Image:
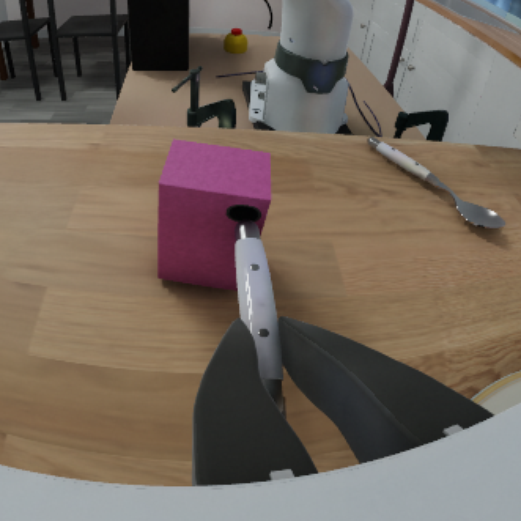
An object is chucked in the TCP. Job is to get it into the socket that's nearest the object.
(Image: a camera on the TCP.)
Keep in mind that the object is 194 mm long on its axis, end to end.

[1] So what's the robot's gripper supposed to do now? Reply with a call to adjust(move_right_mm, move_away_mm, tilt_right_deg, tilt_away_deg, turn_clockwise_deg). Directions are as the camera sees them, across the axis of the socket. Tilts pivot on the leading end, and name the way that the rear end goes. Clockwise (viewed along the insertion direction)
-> adjust(-1.0, -4.7, -9, 1, 0)
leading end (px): (245, 221)
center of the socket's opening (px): (243, 213)
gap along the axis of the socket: 0.7 mm
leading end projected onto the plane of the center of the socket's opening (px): (245, 220)
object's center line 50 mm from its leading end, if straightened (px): (238, 306)
